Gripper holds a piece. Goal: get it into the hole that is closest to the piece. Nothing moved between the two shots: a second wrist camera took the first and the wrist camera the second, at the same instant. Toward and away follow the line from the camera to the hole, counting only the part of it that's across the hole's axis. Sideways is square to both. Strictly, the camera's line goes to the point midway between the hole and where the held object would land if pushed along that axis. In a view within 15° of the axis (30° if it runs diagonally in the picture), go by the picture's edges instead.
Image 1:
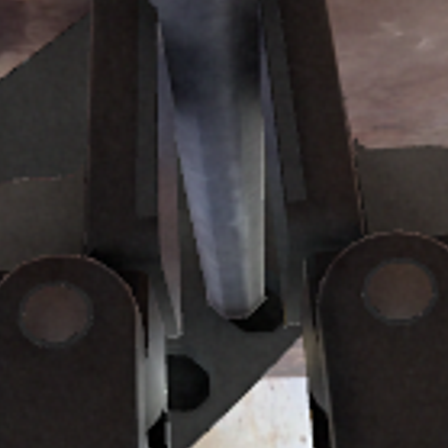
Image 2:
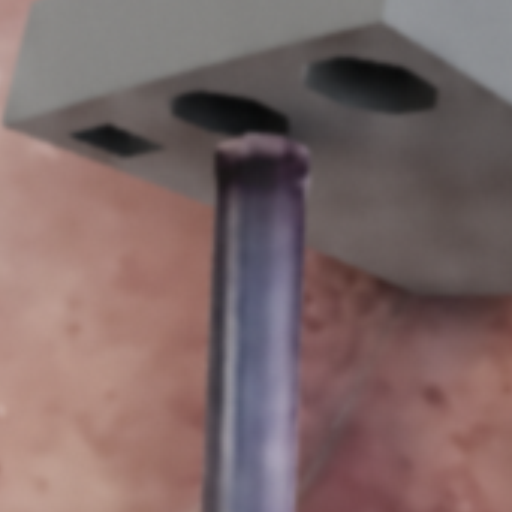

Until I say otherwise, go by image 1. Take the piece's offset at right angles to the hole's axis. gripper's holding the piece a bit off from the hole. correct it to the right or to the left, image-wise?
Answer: to the right
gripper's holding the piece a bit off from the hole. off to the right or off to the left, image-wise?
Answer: to the left
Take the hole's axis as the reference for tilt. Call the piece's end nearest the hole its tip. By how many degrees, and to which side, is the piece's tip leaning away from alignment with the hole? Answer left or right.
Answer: 7 degrees, right
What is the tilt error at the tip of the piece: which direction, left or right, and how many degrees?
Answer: Right, 7°
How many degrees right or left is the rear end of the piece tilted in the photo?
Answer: 7° left.
